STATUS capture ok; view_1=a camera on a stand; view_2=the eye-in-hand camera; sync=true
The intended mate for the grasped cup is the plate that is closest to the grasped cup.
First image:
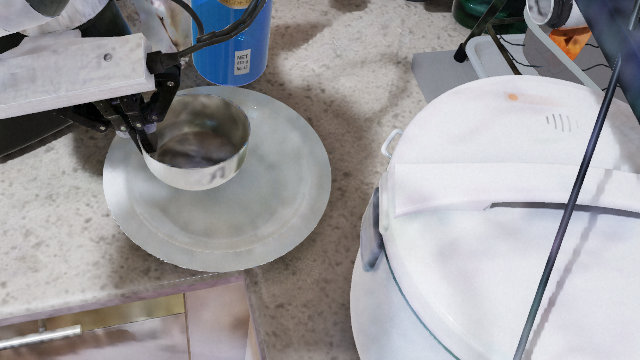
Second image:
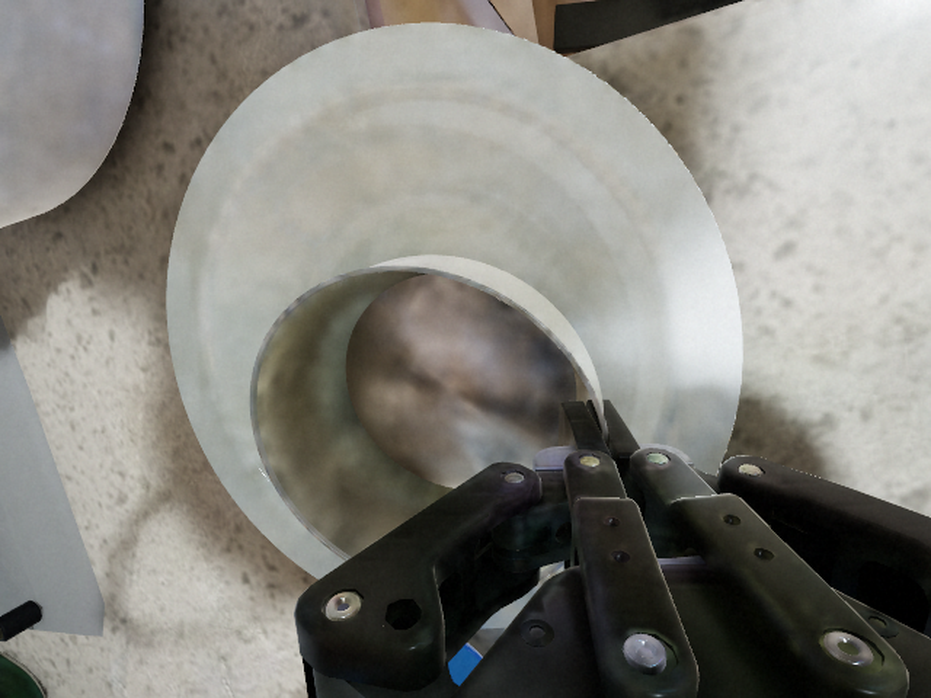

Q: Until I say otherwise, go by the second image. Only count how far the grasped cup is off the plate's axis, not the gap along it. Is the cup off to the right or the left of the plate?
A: It's off to the right.
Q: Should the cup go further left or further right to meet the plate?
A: left
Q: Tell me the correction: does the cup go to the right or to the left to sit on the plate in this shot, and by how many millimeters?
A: To the left, 23.5 millimeters
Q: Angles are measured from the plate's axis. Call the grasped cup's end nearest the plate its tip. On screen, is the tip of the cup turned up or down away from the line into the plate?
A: up
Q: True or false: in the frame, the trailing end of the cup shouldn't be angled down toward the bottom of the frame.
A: True
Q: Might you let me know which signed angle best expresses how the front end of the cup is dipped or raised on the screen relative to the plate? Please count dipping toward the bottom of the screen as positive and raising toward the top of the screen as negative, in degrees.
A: -8.9°
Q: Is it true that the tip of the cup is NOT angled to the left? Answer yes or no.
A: no
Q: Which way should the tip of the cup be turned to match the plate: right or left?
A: Right
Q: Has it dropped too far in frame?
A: Yes
